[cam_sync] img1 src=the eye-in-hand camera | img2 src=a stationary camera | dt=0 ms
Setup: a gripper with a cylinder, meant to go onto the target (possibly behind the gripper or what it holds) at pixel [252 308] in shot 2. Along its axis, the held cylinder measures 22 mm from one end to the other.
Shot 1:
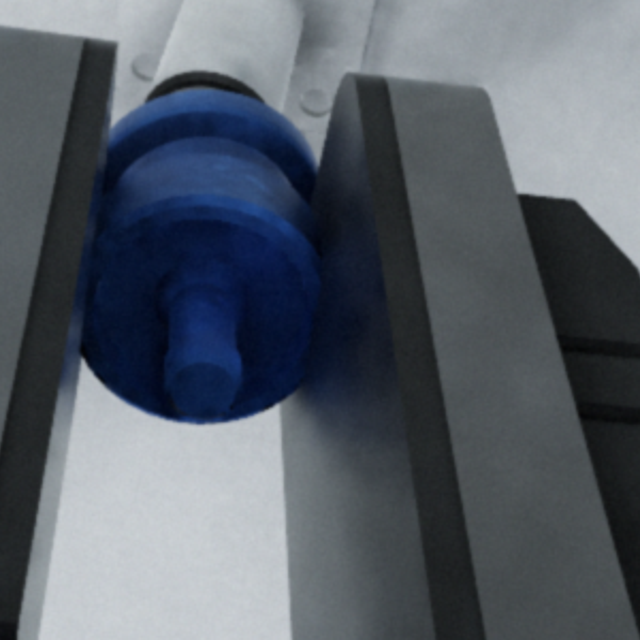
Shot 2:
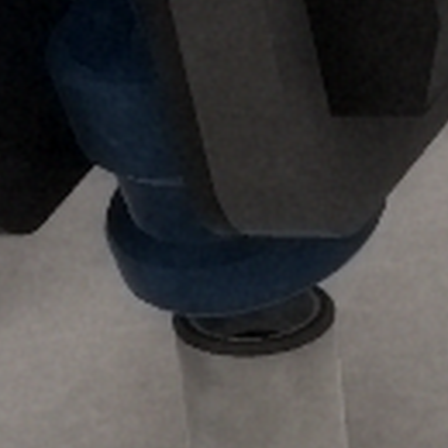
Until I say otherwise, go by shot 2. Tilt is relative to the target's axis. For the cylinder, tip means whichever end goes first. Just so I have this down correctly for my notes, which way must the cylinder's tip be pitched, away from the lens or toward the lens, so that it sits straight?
Toward

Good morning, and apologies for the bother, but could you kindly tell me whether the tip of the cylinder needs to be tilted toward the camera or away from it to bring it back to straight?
Toward

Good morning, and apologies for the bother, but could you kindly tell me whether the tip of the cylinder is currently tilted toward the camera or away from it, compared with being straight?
Away

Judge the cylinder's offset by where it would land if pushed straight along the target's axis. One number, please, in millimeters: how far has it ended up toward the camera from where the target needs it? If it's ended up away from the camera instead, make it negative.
-2.4 mm

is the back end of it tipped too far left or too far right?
left

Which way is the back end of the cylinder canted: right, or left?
It's canted left.

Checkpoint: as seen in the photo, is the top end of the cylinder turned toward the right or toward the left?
left
